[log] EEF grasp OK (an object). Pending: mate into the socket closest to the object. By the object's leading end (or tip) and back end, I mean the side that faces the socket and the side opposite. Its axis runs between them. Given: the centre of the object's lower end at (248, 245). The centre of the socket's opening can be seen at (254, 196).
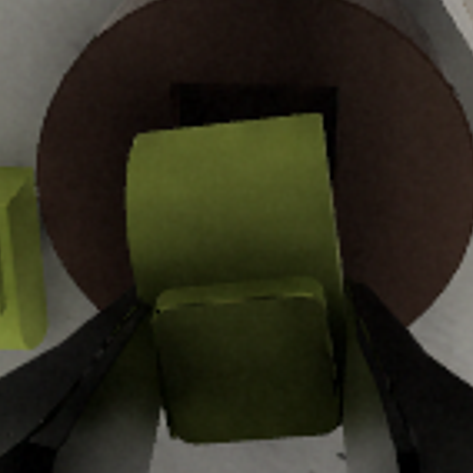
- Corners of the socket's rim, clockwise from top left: (169, 81), (340, 86), (331, 302), (176, 295)
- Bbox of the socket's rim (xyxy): [169, 81, 340, 302]
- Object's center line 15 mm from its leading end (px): (243, 294)
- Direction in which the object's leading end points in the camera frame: [0.05, -0.31, 0.95]
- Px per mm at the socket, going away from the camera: 4.4
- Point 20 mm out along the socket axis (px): (246, 253)
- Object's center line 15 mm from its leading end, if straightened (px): (242, 296)
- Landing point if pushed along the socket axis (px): (255, 193)

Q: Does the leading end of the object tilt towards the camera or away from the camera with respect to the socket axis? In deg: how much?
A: 1° away

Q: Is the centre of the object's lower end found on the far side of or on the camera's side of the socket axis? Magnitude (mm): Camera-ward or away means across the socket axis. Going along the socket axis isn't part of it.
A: 0.8 mm to the camera's side

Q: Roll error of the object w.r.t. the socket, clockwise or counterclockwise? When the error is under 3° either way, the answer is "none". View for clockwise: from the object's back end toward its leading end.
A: Counterclockwise

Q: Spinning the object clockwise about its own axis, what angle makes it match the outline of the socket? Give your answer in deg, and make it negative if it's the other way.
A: 9

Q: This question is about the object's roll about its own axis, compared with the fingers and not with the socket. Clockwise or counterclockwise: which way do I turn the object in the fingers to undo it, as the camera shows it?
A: clockwise

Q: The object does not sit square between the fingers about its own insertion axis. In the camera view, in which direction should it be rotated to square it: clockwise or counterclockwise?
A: Clockwise

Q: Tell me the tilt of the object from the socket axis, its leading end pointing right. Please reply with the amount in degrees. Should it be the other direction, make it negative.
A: -1

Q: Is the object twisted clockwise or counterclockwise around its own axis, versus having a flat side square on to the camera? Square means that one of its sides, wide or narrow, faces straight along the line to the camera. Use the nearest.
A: Counterclockwise
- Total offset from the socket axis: 0.8 mm
